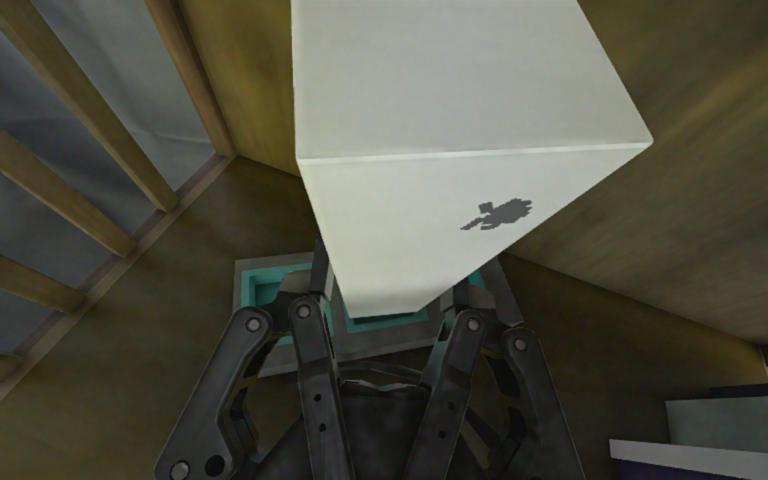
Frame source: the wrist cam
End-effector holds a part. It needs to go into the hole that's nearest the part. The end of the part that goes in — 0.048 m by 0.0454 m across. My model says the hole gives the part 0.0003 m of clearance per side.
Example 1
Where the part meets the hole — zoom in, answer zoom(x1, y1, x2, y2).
zoom(210, 0, 630, 420)
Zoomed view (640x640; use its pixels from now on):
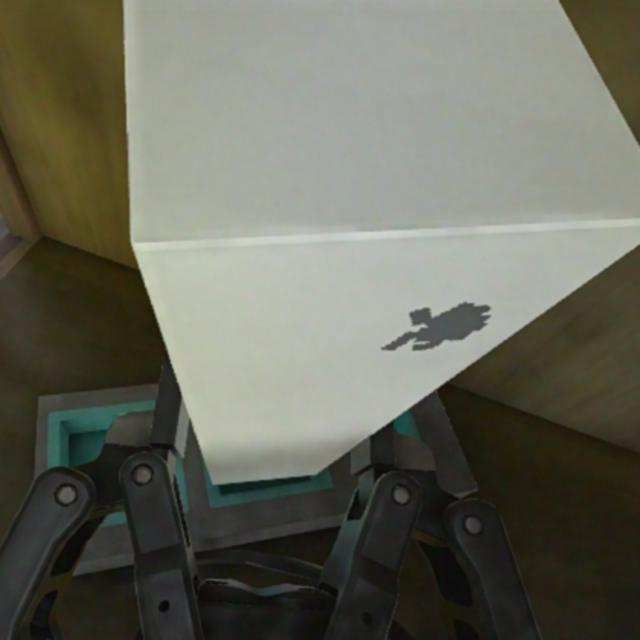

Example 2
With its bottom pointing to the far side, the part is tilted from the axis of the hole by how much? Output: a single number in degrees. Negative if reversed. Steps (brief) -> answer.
If it were straight, the part would be seen about 23° from end-on
It's seen about 13° from end-on
Its upper end leans 23 - 13 = 10° to the near side, so its bottom points to the far side
=> +10

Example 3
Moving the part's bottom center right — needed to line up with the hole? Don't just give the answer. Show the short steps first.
Bottom at (258, 429), hole at (260, 440)
Gap along the axis ≈ 10.6 mm
Pushed straight in, it lands at (256, 438)
Its miss has a component of 4.6 px left
Scale that way ≈ 2.08 px/mm
Offset = 4.6 / 2.08 = 2.2 mm
=> yes

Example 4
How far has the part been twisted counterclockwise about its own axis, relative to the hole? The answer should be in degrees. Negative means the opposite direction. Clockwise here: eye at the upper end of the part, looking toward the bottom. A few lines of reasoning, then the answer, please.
Across its bottom, its midline runs from (206, 434) to (309, 425)
Matched to the hole, that would run from (207, 438) to (308, 421)
So it's rolled about 4° clockwise
=> -4

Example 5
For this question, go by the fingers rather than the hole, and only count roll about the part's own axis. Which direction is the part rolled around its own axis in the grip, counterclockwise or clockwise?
counterclockwise

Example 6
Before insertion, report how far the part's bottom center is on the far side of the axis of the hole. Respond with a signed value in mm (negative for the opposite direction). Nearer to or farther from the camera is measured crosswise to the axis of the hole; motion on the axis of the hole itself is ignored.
+0.2

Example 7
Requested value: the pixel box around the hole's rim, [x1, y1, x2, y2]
[204, 391, 320, 495]

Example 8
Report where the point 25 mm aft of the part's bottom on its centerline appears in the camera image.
(262, 416)

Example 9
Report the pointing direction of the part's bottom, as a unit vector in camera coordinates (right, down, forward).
[-0.07, 0.36, 0.93]

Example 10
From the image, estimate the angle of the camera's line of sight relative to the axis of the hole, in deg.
22

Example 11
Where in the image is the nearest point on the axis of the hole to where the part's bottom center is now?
(263, 431)
